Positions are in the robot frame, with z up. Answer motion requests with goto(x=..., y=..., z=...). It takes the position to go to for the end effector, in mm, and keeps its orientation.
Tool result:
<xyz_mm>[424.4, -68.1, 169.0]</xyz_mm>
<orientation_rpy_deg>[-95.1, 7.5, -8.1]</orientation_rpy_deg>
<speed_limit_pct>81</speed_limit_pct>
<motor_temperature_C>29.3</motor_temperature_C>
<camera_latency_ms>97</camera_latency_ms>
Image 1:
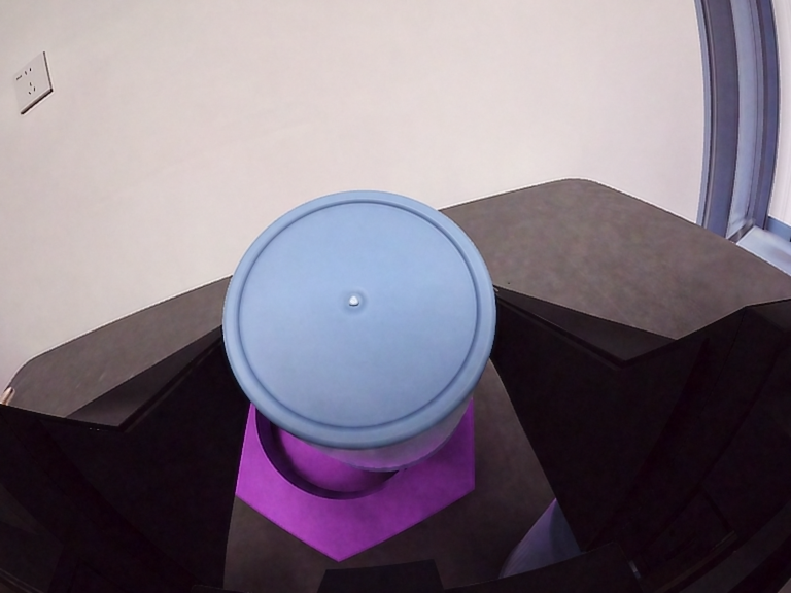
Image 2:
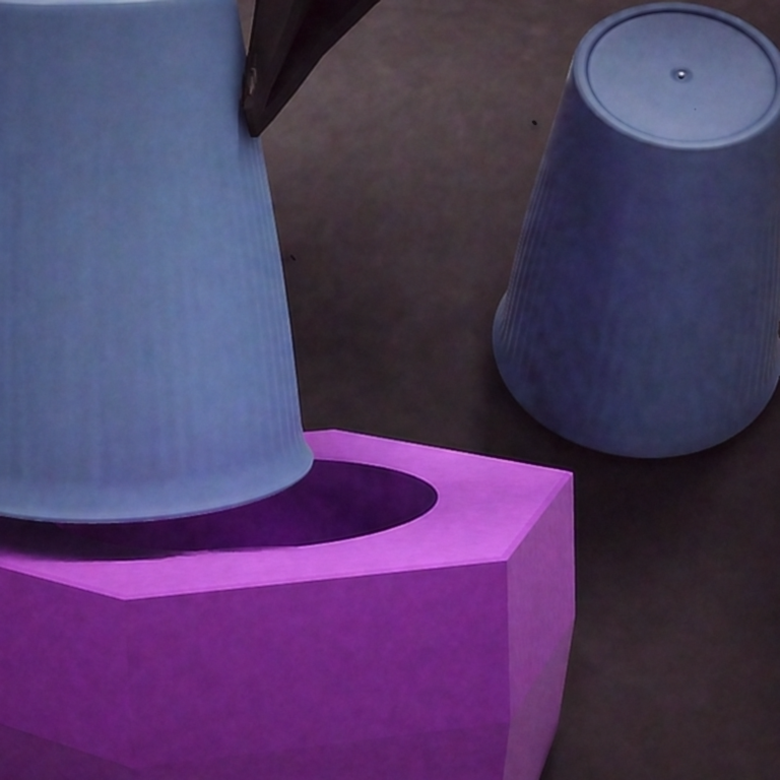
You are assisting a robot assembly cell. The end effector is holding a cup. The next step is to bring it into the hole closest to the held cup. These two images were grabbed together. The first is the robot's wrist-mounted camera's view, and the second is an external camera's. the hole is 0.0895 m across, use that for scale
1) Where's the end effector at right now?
[424.4, -68.1, 169.0]
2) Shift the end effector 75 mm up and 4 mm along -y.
goto(x=424.4, y=-72.1, z=244.0)
